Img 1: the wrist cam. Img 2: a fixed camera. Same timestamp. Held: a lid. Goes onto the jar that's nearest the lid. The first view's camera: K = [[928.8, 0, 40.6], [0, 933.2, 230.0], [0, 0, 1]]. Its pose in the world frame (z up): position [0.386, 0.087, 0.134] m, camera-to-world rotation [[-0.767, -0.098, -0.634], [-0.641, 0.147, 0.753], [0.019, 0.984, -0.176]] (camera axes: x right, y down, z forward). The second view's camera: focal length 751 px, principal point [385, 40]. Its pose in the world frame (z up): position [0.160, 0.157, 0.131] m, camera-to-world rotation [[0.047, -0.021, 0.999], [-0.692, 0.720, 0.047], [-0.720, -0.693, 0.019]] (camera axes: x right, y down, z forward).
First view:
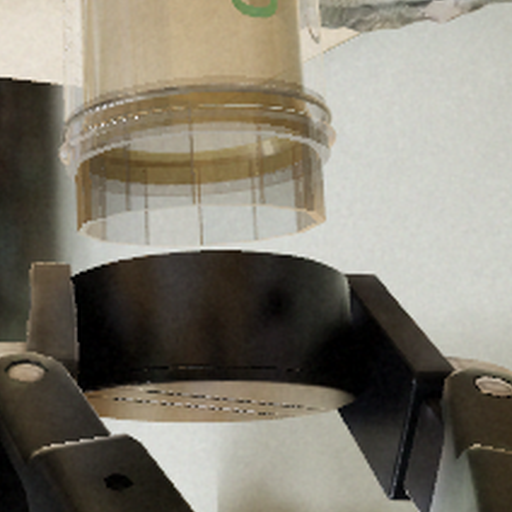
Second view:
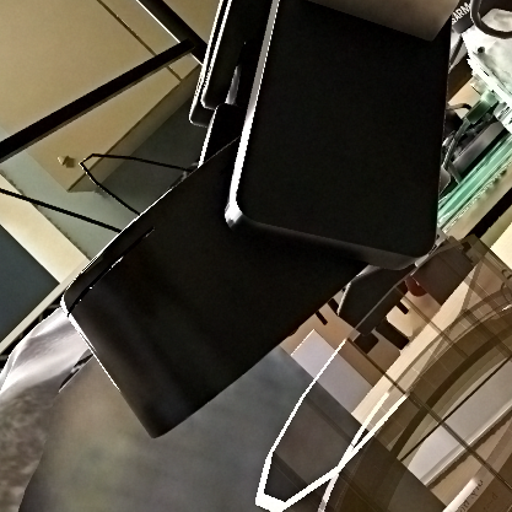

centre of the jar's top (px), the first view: [198, 228]
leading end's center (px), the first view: [199, 291]
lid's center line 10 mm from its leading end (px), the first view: [202, 348]
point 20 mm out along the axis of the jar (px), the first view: [204, 341]
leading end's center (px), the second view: [311, 297]
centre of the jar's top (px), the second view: [371, 357]
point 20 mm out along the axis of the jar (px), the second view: [264, 253]
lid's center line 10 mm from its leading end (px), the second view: [265, 238]
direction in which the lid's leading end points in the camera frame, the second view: [0.64, 0.76, -0.13]
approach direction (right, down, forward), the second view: [0.72, 0.69, -0.02]
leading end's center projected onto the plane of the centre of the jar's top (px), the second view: [371, 356]
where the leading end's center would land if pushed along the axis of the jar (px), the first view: [196, 228]
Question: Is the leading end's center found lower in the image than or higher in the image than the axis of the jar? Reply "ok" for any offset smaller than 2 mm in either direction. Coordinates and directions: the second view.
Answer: ok
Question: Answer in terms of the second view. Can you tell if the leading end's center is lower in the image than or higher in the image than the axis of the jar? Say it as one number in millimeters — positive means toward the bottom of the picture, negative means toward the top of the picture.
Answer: -0.1
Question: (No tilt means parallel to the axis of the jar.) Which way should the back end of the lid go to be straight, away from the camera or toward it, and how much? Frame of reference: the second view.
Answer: Toward the camera, 4 degrees.
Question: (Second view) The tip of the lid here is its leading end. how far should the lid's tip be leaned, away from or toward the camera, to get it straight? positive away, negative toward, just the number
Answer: +4°
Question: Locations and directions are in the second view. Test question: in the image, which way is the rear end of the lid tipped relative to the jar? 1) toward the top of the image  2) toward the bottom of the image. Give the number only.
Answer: 1
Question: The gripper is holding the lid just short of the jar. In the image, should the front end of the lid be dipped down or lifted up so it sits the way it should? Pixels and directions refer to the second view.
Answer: up
